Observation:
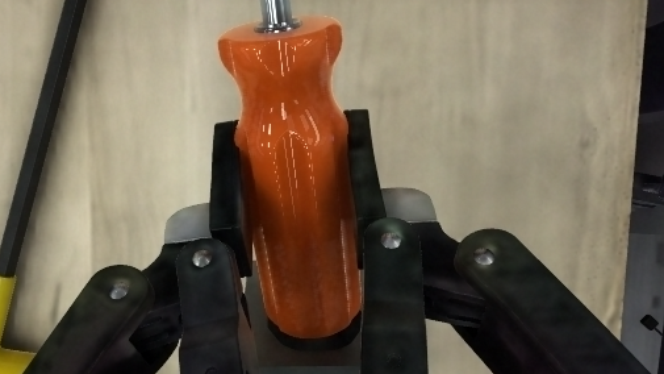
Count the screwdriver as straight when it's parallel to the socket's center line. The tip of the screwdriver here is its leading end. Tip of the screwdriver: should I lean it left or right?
Left.

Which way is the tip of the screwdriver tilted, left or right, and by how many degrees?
Right, 5 degrees
